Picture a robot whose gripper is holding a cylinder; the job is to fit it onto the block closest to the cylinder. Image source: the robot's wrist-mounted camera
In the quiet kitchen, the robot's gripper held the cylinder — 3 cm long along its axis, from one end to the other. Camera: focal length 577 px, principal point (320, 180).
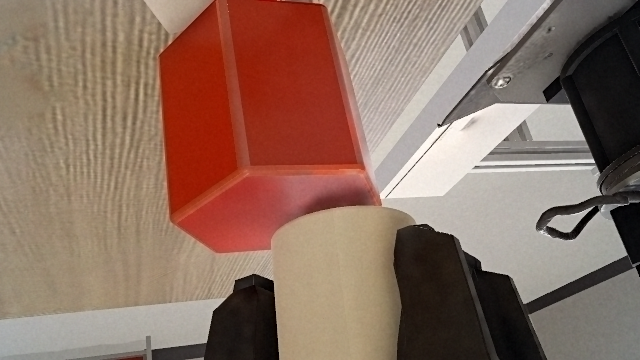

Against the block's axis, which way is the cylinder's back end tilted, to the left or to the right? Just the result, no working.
Left
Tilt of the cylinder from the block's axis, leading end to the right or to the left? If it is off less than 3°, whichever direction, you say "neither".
Right
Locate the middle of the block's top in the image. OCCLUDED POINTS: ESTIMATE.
(283, 217)
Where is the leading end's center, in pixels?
(343, 233)
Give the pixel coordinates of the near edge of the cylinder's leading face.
(341, 205)
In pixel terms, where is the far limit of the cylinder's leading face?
(344, 255)
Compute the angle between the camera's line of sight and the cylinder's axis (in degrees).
70°
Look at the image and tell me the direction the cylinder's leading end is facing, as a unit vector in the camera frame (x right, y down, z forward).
[-0.11, -0.90, 0.43]
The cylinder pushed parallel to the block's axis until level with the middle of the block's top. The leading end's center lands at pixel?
(337, 207)
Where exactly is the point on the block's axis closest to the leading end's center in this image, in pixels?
(287, 243)
